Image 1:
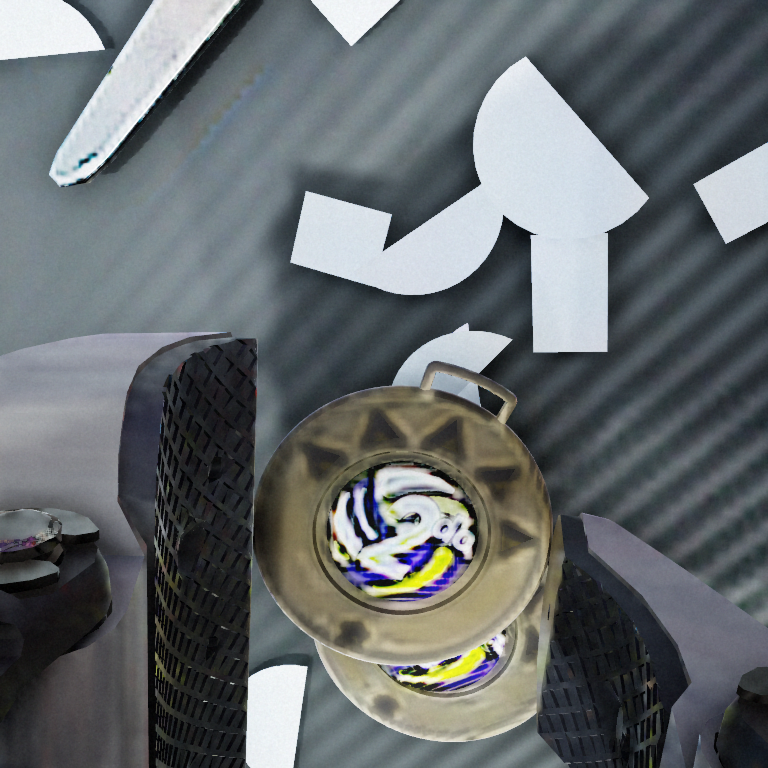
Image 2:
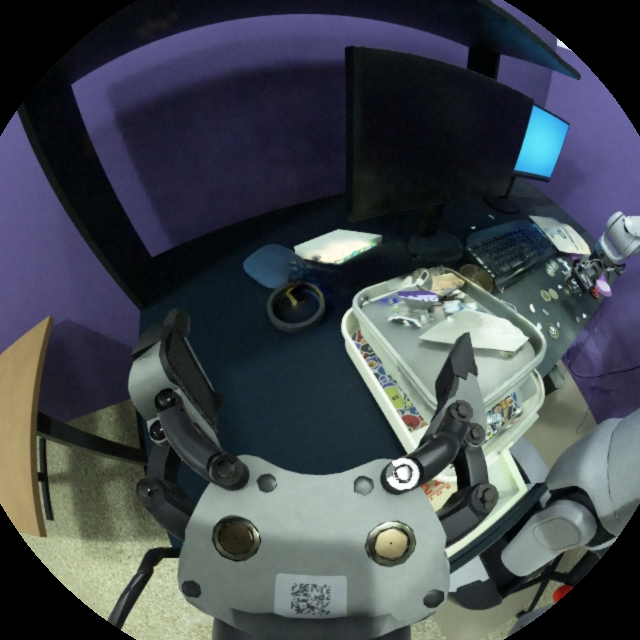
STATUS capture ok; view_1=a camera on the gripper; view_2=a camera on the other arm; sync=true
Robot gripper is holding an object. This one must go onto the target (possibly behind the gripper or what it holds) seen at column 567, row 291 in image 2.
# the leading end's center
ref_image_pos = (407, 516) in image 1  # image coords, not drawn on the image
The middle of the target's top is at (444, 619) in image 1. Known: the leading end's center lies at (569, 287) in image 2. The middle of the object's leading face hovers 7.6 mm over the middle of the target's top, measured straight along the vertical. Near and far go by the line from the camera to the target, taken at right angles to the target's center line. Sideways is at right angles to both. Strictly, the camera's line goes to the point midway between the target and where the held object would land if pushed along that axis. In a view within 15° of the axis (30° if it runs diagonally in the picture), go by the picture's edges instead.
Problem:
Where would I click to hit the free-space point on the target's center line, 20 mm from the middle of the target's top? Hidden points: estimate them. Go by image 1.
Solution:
(429, 709)

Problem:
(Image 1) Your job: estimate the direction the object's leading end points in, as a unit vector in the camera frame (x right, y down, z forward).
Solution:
[0.02, -0.25, 0.97]

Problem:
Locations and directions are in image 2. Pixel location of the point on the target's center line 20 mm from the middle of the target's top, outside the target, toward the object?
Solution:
(571, 287)

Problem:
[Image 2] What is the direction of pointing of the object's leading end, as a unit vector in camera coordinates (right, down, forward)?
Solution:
[0.01, 0.43, 0.90]

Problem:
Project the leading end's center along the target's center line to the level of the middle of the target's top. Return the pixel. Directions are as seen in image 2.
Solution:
(568, 288)

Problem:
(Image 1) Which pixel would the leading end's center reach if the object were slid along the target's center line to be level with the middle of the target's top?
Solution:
(414, 494)

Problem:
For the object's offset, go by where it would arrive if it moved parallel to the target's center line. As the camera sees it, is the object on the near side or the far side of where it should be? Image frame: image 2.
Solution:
the far side

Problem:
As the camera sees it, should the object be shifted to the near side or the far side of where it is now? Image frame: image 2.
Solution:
the near side

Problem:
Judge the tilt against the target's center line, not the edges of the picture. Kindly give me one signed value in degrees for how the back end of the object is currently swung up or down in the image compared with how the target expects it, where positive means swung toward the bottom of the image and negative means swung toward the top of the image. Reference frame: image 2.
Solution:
+8°

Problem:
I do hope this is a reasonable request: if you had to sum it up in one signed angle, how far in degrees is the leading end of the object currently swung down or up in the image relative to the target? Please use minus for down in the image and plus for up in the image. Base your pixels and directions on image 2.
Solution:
+8°
